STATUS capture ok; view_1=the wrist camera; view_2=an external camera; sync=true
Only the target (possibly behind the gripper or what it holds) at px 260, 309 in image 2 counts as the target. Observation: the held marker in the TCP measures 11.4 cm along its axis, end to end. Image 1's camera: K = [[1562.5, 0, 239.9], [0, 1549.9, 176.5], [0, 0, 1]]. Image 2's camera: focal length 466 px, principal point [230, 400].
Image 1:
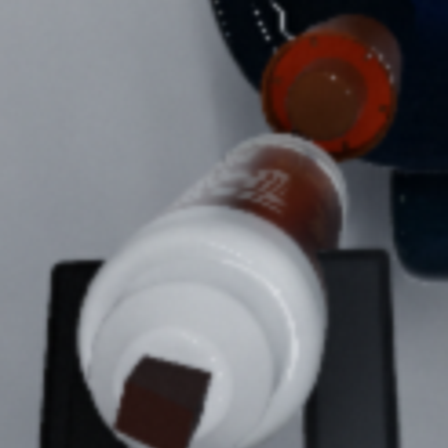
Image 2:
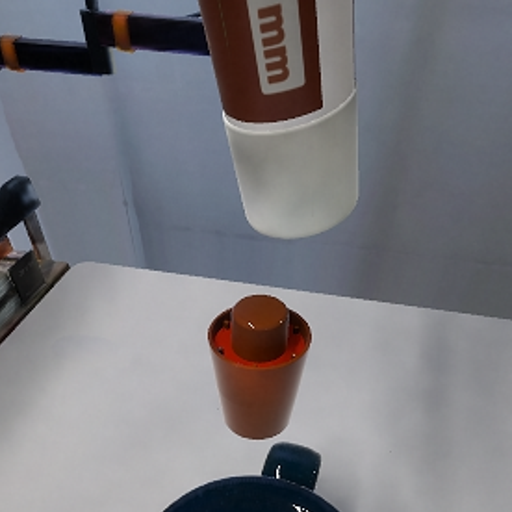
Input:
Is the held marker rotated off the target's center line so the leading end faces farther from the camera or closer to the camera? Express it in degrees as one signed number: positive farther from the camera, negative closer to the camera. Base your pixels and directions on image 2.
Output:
9

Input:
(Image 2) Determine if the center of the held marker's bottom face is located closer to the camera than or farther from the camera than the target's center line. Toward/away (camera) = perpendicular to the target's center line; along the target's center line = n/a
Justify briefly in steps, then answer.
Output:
Image 2: leading end at [300, 203], target at [260, 309]
Image 1: leading end at [277, 202], target at [320, 107]
Let g be the gap along the axis, d the offset away from image 2's camera, and s the offset to the right in image 2
s ≈ 5.6 mm
In image 2 it looks 16.7 mm out along the axis: 0.8 g + 0.6 d - 0.03 s = 16.7
In image 1 it looks 2.6 mm across the axis (right is positive): 0.8 d - 0.6 s = 2.6
Solving: g = 15.5 mm, d = 7.4 mm
So: farther

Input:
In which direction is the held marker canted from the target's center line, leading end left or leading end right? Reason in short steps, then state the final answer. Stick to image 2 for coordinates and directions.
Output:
Leading end at [300, 203]
20 mm back along its center line: [283, 60]
If it were straight, that would be at [314, 48]
The difference has a component of 31.2 px left
At about 7.98 px/mm, that's 31.2 / 7.98 = 3.9 mm
Its tail end leans asin(3.9 / 20) = 11° that way, so its leading end points right
So: right

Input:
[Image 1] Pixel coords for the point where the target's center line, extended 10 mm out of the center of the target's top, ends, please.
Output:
[307, 126]

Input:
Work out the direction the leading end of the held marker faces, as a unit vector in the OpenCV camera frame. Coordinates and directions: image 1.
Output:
[0.09, -0.09, 0.99]

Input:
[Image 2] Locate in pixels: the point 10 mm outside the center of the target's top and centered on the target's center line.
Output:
[261, 257]

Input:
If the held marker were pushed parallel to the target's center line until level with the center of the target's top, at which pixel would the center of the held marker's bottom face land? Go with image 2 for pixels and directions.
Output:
[293, 285]

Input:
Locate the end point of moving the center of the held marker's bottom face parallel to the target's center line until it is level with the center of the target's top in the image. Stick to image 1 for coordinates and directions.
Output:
[300, 168]

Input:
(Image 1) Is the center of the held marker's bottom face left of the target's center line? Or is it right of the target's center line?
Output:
left

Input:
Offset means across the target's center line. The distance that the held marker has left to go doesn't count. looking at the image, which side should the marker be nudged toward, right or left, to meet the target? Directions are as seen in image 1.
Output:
right
